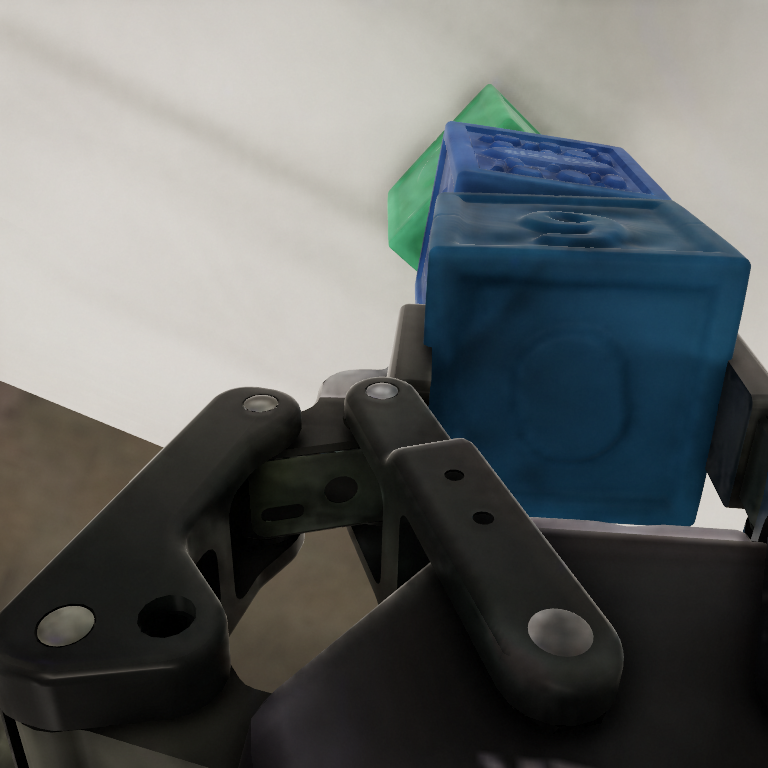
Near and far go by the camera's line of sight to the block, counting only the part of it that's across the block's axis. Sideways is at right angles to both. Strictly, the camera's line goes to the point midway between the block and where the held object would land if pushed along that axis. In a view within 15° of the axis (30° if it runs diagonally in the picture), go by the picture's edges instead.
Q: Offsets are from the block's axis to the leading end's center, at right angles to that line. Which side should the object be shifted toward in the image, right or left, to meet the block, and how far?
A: Right, 1 mm
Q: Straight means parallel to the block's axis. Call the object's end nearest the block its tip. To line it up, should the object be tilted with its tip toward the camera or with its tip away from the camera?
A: Tilt it 8° with its tip toward the camera.
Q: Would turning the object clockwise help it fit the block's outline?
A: Yes.
